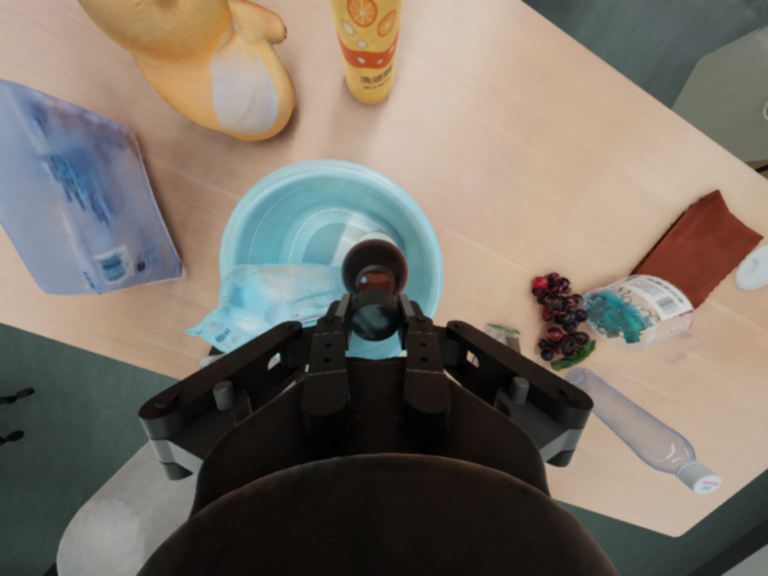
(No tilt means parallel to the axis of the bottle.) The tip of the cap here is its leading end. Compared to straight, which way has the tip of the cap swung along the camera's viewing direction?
Toward the camera
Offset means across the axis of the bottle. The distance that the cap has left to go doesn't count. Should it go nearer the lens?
Yes
